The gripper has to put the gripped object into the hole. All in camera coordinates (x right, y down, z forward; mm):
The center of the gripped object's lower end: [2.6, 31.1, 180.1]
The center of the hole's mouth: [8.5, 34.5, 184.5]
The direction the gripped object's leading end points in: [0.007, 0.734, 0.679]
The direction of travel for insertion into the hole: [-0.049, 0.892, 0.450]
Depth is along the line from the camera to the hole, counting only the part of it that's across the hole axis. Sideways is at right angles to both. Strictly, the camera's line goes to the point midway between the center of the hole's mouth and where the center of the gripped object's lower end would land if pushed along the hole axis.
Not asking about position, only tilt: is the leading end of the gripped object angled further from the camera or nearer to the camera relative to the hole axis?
Further

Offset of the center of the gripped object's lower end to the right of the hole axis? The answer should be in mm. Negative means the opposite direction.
-6.0

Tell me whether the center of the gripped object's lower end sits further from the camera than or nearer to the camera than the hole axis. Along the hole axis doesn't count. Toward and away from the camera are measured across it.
Nearer

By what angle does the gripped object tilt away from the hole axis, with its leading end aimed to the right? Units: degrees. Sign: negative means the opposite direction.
2
